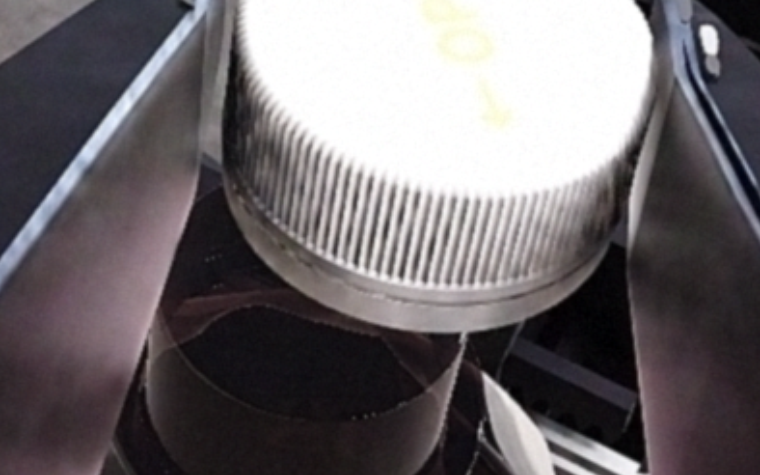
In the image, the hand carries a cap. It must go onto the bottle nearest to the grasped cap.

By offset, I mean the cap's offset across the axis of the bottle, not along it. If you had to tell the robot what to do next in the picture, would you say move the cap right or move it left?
I'd say move it left.

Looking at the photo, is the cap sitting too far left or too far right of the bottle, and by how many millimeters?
Too far right, 6.2 mm

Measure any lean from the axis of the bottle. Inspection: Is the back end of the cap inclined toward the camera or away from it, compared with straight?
The back end is inclined 2° away from the camera.

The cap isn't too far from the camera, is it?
Yes, it is.

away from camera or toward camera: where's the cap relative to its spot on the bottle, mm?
away from camera, 4.7 mm

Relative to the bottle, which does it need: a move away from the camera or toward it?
toward
